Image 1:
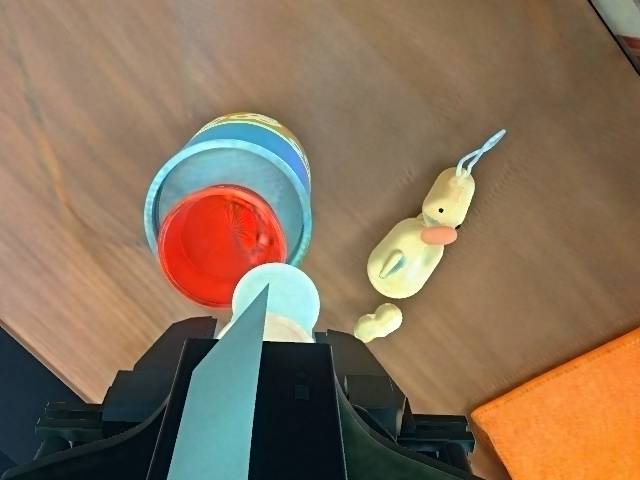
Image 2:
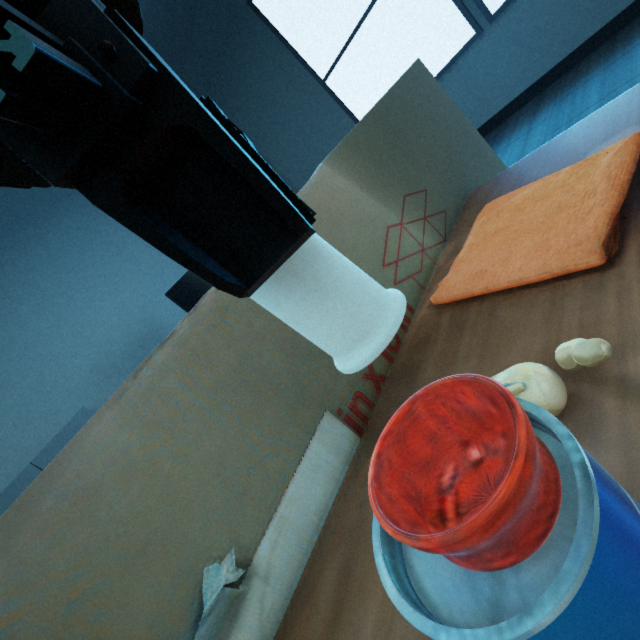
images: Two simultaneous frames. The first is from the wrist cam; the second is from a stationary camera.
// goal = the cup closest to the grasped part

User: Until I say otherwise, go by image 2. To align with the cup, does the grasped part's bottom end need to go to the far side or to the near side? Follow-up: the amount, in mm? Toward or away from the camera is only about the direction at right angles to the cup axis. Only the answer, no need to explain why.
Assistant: 19.6 mm to the near side

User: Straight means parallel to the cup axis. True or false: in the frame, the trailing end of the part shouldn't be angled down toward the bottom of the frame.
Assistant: True

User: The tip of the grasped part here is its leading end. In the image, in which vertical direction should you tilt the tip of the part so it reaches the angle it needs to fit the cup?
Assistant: Down
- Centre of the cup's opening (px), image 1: (222, 251)
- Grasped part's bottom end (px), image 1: (276, 303)
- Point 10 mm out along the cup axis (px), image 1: (218, 260)
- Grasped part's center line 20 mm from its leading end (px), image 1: (272, 325)
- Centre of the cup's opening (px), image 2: (432, 445)
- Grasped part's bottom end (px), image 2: (371, 332)
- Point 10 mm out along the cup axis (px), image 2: (406, 424)
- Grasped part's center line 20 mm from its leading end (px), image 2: (318, 292)
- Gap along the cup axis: 25.8 mm
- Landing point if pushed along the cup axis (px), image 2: (428, 384)
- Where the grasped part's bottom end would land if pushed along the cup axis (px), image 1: (279, 275)
